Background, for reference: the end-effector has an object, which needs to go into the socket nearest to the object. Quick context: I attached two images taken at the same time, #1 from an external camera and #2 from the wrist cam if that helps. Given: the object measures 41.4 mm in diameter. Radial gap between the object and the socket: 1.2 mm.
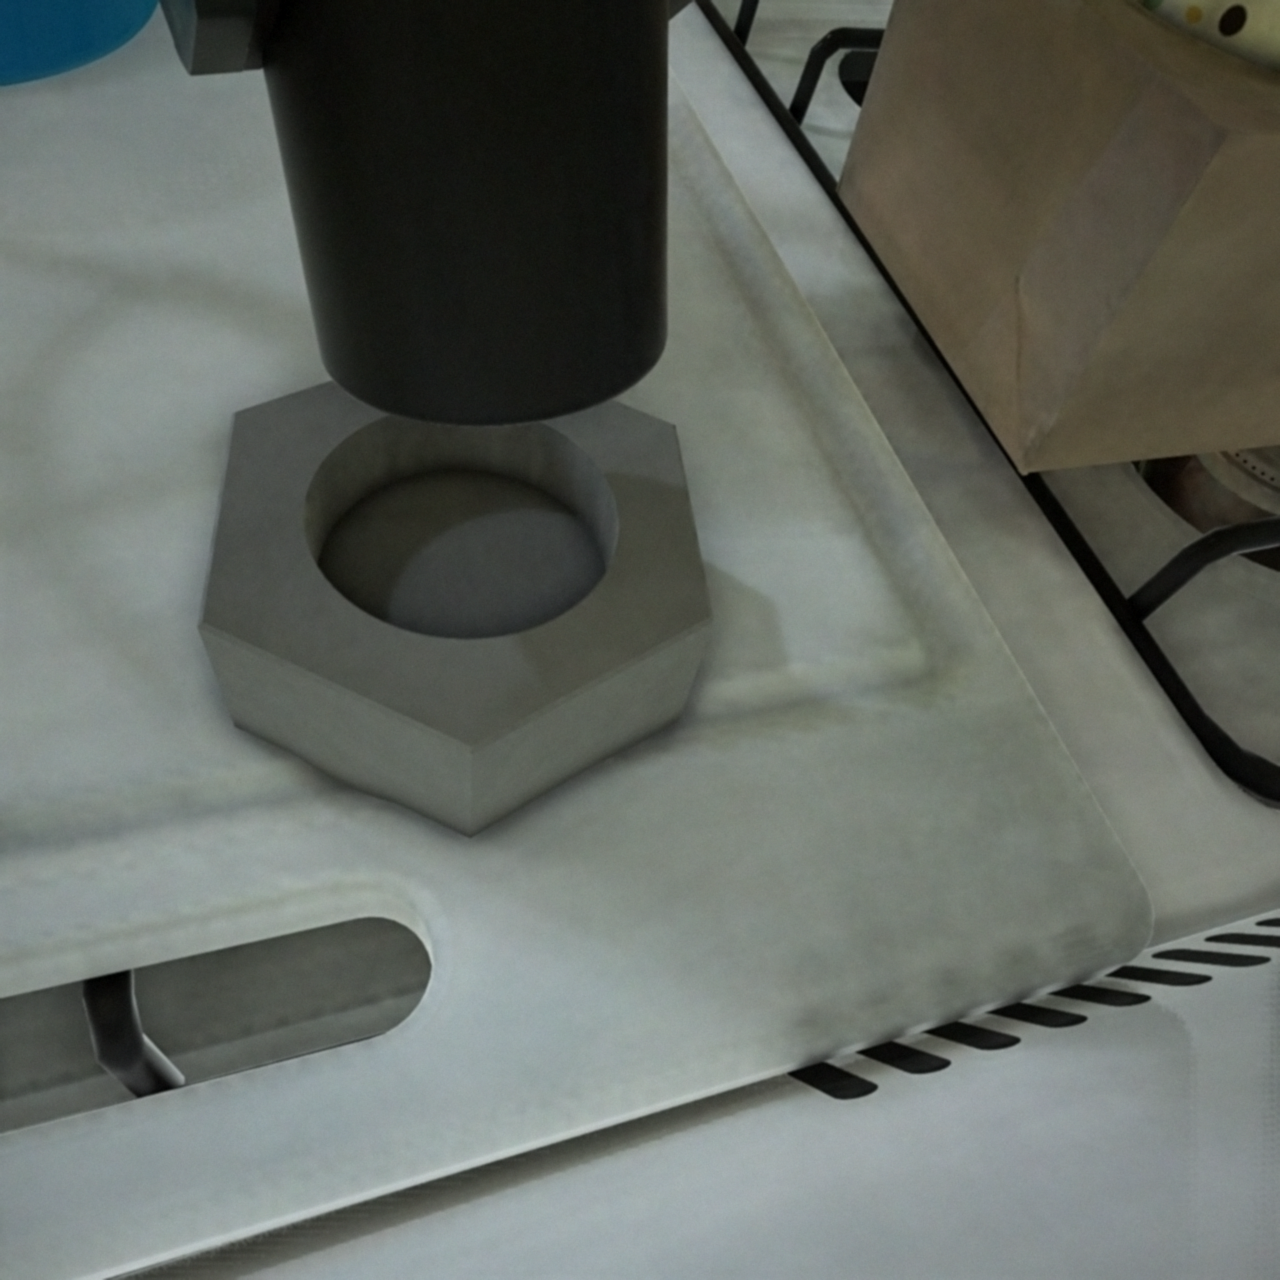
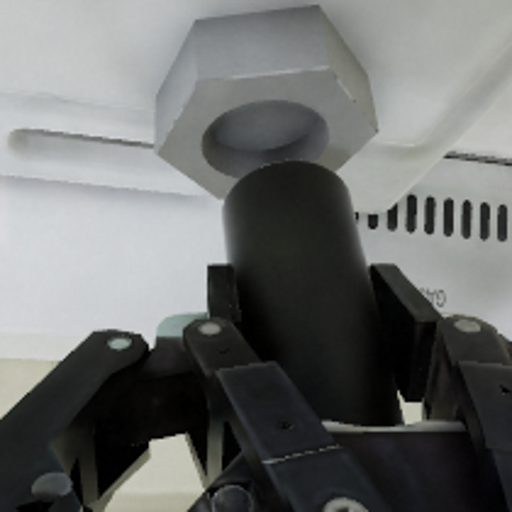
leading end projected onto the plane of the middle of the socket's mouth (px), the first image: (492, 497)
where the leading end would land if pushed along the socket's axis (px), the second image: (278, 142)
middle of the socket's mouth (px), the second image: (264, 144)

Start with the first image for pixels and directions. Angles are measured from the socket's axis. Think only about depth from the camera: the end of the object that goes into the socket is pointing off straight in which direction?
Toward the camera
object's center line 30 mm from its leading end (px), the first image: (468, 70)
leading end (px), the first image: (497, 349)
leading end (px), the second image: (285, 208)

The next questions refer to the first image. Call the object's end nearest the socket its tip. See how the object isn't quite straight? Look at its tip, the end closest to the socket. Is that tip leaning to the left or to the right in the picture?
Right

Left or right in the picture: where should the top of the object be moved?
Right
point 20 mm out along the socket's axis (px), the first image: (465, 402)
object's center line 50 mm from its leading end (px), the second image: (305, 337)
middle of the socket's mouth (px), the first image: (465, 511)
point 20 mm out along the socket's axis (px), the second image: (269, 193)
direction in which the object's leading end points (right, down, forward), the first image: [0.00, 0.75, 0.66]

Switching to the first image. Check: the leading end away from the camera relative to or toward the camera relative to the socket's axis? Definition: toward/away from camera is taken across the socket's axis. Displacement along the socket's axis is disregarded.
away

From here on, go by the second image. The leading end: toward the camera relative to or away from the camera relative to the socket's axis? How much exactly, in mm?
0 mm
